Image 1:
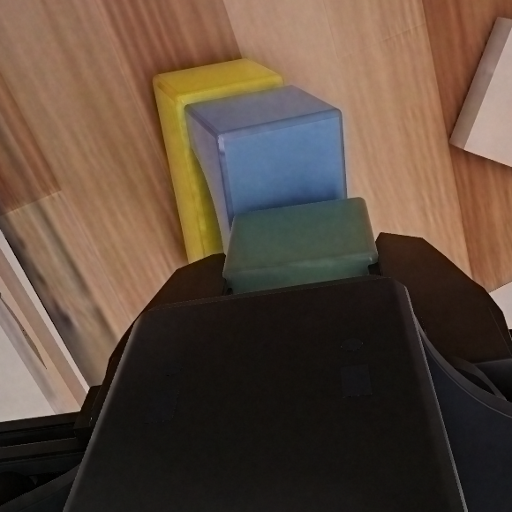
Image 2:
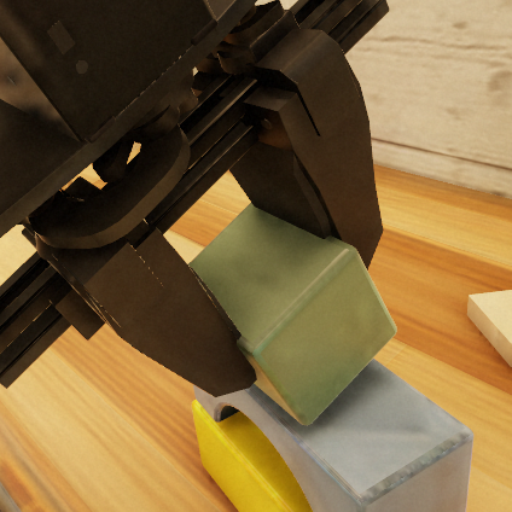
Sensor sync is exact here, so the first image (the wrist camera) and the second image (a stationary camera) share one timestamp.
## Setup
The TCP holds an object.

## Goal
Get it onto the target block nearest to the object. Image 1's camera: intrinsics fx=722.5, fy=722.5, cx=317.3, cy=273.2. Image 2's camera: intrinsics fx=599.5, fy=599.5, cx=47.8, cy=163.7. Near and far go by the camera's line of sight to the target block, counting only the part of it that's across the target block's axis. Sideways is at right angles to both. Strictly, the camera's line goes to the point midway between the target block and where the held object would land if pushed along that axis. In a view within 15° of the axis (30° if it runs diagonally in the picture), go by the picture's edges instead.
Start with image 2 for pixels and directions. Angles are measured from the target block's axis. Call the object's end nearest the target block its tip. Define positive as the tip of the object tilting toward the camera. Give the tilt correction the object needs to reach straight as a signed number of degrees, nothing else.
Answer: 14
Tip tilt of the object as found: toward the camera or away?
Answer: As found, the tip is tilted 14° away from the camera.
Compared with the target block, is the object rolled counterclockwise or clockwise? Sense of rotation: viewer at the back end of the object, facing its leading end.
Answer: counterclockwise
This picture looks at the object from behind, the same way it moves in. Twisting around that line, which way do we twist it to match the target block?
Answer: Clockwise.
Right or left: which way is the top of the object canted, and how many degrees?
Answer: Left, 17 degrees
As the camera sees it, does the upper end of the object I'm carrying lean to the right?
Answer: No
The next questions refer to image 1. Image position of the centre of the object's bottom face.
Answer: x=307, y=260
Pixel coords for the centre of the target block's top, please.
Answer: x=295, y=246
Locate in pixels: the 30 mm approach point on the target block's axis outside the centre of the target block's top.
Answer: x=351, y=303
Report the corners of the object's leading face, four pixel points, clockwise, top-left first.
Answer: x=232, y=211, x=364, y=193, x=377, y=305, x=255, y=321
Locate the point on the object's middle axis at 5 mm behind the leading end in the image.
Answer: x=307, y=270
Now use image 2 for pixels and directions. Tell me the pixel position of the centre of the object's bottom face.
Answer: x=303, y=344
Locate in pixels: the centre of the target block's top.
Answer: x=304, y=367
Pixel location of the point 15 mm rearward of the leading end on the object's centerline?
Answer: x=278, y=306
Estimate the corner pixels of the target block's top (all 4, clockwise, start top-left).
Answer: x=179, y=322, x=268, y=278, x=478, y=430, x=360, y=504
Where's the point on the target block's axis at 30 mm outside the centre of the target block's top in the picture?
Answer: x=297, y=263
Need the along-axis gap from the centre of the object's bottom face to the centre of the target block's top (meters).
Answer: 0.0074
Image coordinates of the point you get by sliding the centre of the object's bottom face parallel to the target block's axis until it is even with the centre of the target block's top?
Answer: x=305, y=368
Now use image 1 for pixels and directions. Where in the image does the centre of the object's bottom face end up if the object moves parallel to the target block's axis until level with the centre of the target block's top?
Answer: x=295, y=248
